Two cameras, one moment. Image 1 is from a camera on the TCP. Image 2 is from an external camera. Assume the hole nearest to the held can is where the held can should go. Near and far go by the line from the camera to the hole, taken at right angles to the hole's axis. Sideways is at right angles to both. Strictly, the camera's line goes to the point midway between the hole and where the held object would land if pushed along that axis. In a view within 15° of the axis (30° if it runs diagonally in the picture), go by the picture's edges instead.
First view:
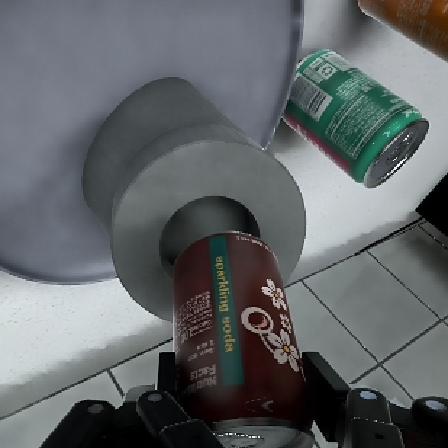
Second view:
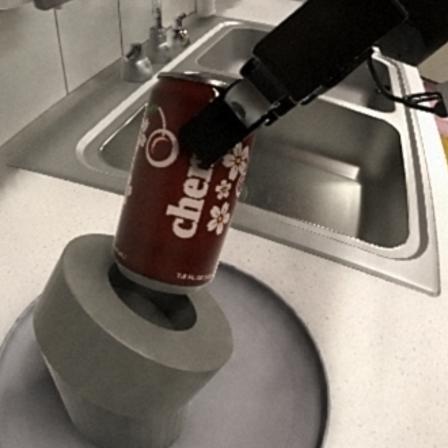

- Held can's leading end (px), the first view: (223, 262)
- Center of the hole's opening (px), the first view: (210, 247)
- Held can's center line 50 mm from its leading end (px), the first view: (231, 336)
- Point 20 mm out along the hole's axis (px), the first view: (216, 263)
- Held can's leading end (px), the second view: (158, 276)
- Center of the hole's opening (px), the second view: (153, 293)
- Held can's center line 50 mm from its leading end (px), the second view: (183, 188)
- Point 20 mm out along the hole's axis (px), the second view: (171, 267)
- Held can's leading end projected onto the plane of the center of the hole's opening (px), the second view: (146, 294)
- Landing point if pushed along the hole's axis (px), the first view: (218, 252)
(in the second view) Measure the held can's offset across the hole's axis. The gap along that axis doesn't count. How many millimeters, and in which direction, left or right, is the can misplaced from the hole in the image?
3.1 mm, left
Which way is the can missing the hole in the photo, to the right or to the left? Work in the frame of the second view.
It's missing it to the left.
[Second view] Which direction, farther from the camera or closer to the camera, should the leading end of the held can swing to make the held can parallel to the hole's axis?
Farther
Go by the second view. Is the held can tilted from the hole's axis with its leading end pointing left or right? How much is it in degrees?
Right, 17.1°
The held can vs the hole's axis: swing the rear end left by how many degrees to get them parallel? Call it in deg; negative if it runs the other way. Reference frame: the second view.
-17.1
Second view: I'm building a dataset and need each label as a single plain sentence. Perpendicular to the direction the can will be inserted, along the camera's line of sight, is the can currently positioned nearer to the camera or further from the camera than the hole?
It is positioned nearer to the camera.
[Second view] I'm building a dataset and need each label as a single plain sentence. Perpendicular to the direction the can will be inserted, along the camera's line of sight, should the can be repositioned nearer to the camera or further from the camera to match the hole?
It should be repositioned further from the camera.
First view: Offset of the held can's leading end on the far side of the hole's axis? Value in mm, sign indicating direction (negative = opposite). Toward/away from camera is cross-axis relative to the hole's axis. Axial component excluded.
5.1
